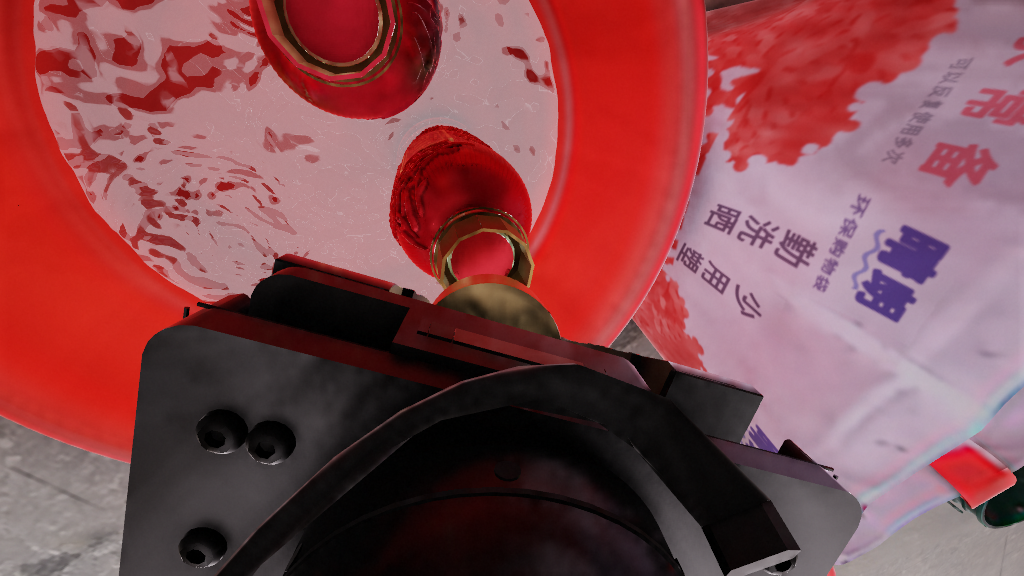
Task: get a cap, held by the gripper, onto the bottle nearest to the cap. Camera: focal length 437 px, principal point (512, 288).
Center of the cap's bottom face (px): (487, 336)
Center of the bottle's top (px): (487, 273)
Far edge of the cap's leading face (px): (507, 392)
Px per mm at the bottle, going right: 2.3
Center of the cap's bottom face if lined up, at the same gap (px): (505, 314)
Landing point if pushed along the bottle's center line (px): (473, 292)
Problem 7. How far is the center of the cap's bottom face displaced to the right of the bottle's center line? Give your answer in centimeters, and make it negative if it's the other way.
-0.90
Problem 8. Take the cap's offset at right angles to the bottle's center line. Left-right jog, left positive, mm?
-9.0 mm
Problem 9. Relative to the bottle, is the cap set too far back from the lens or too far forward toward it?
Too far back from the lens, 6.1 mm.
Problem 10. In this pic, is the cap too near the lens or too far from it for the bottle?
Too far
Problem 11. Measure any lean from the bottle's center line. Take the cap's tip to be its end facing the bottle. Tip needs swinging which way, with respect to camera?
Toward the camera.
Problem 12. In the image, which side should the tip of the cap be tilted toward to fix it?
Left
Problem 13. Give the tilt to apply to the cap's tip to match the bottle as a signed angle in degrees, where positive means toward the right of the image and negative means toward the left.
-3.4°
